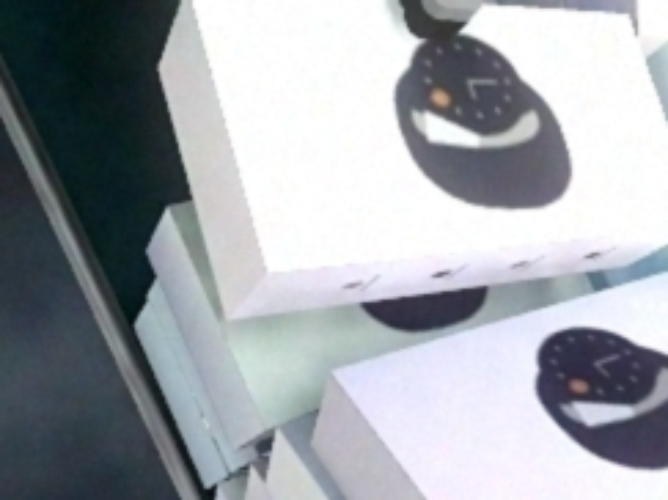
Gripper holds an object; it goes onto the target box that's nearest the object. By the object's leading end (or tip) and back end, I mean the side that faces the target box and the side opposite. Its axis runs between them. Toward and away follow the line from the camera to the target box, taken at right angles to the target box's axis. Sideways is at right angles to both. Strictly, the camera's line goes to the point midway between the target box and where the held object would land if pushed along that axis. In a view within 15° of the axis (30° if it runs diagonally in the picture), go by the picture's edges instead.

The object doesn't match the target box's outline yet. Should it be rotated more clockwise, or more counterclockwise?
It should be rotated more counterclockwise.
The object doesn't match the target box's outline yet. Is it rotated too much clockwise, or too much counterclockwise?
It's rotated too much clockwise.
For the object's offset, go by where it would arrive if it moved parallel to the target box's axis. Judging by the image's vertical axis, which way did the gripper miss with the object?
Up
